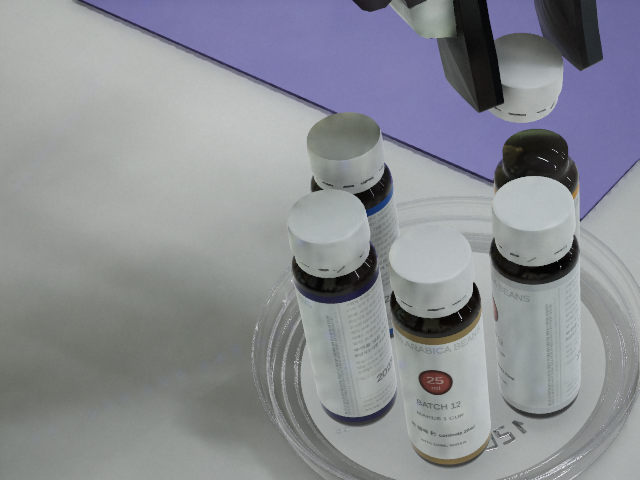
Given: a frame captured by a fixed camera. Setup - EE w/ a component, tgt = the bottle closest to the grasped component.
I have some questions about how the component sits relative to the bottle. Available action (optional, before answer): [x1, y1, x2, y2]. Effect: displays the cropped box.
[410, 0, 630, 220]
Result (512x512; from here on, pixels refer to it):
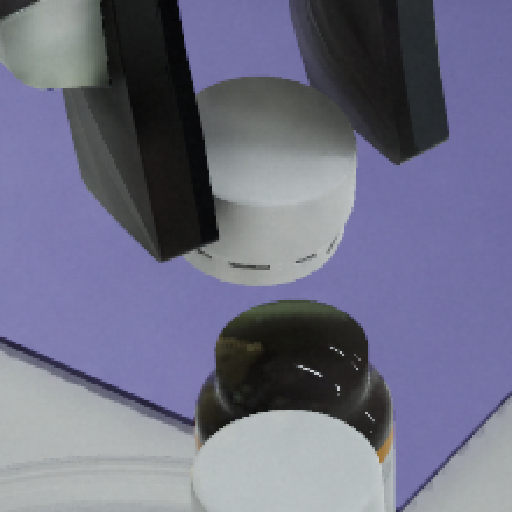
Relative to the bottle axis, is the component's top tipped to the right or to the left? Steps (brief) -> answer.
Lower end at [254, 221]
10 mm back along its center line: [260, 160]
If it were straight, that would be at [251, 153]
The difference has a component of 8.8 px to the right
At about 8.83 px/mm, that's 8.8 / 8.83 = 1.0 mm
Its top leans asin(1.0 / 10) = 6° that way, so its lower end points to the left
=> right
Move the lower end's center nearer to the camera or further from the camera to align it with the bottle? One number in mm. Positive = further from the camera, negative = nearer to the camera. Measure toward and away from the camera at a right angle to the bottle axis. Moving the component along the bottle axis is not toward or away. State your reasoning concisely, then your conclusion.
Lower end at [254, 221], bottle at [291, 348]
Gap along the axis ≈ 18.4 mm
Pushed straight on, it lands at [259, 339]
Its miss has a component of 10.3 px further from the camera
Scale that way ≈ 5.48 px/mm
Offset = 10.3 / 5.48 = 1.9 mm
=> -1.9
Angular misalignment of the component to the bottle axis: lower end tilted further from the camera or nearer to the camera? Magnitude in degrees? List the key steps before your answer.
Lower end at [254, 221]
10 mm back along its center line: [260, 160]
If it were straight, that would be at [251, 153]
The difference has a component of 7.1 px nearer to the camera
At about 5.4 px/mm, that's 7.1 / 5.4 = 1.3 mm
Its top leans asin(1.3 / 10) = 7° that way, so its lower end points further from the camera
=> further, 7°
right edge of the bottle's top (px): [368, 345]
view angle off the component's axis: 44°
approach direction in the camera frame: [0.13, 0.71, 0.69]
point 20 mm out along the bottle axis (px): [286, 218]
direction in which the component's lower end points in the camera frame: [0.04, 0.61, 0.79]
